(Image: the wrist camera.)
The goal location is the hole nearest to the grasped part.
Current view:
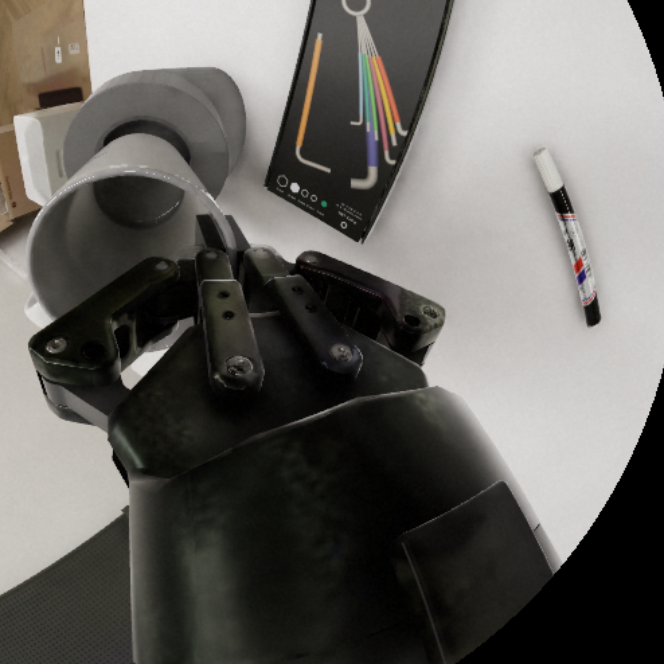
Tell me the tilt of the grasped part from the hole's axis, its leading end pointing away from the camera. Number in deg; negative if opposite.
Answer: 14
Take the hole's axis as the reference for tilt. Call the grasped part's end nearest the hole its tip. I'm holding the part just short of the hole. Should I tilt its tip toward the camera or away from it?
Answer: Toward the camera.
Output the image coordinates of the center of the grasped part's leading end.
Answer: (139, 181)
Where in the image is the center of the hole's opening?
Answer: (144, 164)
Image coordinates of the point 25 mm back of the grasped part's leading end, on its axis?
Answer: (138, 192)
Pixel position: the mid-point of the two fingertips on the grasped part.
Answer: (213, 233)
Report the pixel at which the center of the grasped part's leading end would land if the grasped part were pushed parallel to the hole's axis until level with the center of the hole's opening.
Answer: (143, 164)
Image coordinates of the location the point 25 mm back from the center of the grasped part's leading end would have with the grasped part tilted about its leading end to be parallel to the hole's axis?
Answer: (135, 200)
